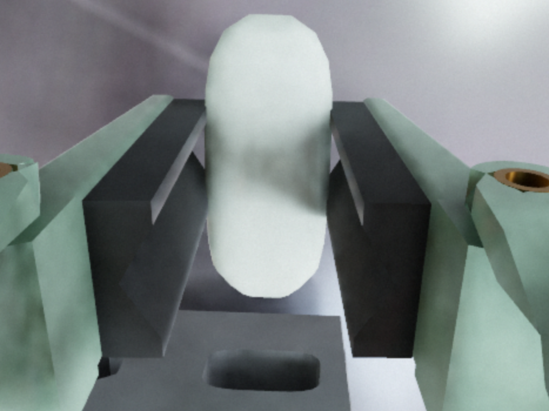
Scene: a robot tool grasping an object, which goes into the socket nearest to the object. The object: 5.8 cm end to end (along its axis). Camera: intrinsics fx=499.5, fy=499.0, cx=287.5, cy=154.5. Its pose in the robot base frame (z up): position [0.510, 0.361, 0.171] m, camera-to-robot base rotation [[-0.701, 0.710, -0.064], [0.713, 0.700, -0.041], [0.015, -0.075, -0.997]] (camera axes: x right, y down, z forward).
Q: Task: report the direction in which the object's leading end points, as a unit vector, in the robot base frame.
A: [0.69, 0.65, -0.31]

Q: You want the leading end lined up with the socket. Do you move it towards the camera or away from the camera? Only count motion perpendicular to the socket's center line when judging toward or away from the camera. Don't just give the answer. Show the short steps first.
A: Leading end at (265, 293), socket at (262, 369)
Gap along the axis ≈ 17.8 mm
Pushed straight in, it lands at (265, 363)
Its miss has a component of 5.3 px away from the camera
Scale that way ≈ 3.0 px/mm
Offset = 5.3 / 3.0 = 1.8 mm
Final answer: Towards

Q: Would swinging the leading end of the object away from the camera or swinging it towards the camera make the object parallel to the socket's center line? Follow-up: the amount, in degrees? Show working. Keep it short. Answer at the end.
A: If it were straight, the object would be seen about 59° from end-on
It's seen about 61° from end-on
Its back end leans 61 - 59 = 2° away from the camera, so its leading end points towards the camera
Final answer: 2 degrees away

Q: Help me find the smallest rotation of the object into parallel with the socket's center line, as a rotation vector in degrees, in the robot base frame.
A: [-1, 1, 0]
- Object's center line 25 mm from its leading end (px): (267, 182)
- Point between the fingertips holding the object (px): (268, 152)
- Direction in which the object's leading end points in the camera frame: [-0.03, 0.97, 0.23]
